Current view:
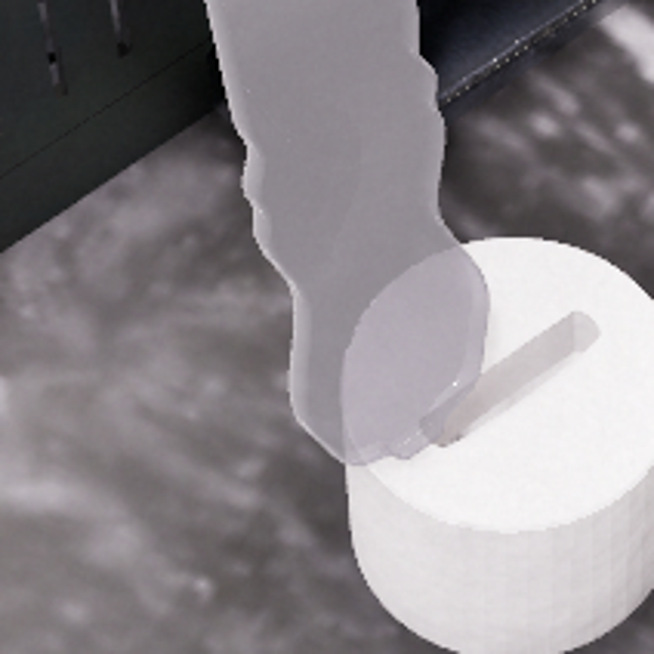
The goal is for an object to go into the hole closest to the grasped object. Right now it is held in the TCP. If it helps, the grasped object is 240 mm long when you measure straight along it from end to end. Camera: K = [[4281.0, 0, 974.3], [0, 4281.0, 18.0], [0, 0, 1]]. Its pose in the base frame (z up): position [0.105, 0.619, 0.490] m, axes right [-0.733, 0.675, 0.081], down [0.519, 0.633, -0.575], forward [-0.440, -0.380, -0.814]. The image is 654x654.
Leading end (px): (418, 447)
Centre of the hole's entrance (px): (511, 379)
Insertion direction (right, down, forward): [-0.08, 0.58, 0.81]
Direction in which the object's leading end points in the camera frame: [0.06, 0.70, 0.71]
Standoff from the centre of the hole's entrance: 1 mm
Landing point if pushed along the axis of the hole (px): (418, 450)
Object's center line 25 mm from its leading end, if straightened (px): (413, 340)
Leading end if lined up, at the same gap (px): (511, 376)
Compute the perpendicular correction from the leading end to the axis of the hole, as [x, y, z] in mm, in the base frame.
[-14.8, -0.5, 0.0]
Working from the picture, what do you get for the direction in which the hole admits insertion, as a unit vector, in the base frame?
[0.00, 0.00, -1.00]
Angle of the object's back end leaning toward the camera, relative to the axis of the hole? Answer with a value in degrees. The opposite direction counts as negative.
-10.4
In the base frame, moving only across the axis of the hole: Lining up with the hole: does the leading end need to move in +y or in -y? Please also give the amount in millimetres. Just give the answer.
0 mm
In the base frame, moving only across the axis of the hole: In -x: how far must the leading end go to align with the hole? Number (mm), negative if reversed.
15
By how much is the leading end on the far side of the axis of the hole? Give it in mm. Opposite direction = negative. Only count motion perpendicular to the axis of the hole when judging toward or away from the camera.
-9
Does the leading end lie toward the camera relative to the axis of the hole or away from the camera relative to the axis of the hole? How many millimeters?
9 mm toward
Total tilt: 12.5 degrees
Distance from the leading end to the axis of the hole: 15 mm
